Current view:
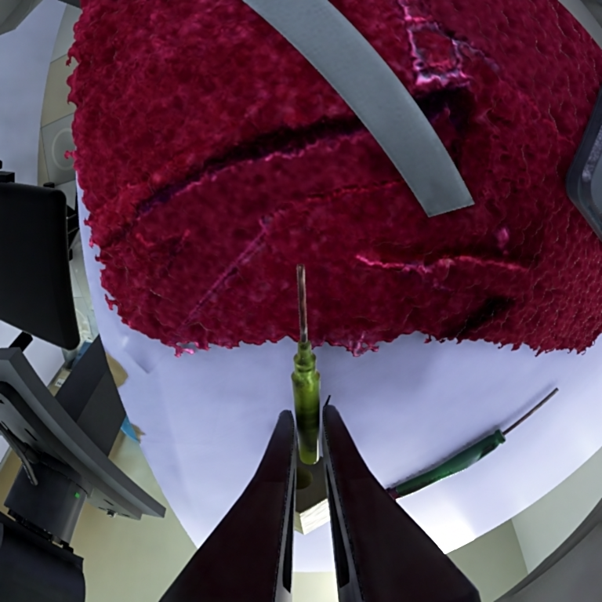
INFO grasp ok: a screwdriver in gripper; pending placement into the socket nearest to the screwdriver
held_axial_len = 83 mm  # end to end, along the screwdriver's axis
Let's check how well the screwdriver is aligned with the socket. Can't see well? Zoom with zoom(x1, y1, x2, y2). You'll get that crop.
zoom(260, 400, 380, 520)
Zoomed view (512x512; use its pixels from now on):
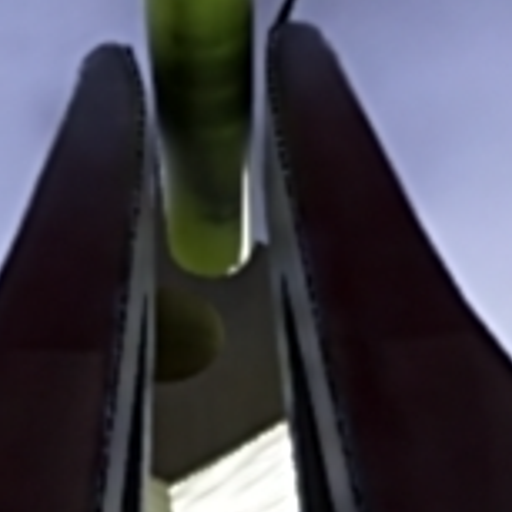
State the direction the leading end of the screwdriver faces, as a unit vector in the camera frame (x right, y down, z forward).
[0.05, 0.88, 0.48]
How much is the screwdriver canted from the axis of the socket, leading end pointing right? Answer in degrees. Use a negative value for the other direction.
-1
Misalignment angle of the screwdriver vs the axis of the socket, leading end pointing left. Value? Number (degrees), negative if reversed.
1
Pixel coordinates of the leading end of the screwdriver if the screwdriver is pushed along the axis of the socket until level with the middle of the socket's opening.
x=215, y=301
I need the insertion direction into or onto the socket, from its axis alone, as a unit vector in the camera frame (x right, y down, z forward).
[0.05, 0.85, 0.52]
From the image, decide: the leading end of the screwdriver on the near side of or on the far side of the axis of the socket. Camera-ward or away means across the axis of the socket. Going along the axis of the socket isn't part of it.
far side
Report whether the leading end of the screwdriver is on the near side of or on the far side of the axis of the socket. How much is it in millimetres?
3.4 mm to the far side
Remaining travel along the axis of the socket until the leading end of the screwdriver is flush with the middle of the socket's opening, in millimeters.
13.3 mm
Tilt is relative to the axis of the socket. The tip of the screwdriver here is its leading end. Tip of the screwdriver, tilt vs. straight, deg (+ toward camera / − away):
3°
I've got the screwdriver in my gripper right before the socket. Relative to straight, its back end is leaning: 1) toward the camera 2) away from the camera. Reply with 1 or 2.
2
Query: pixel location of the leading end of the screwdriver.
x=211, y=244
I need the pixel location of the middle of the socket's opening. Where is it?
x=165, y=335
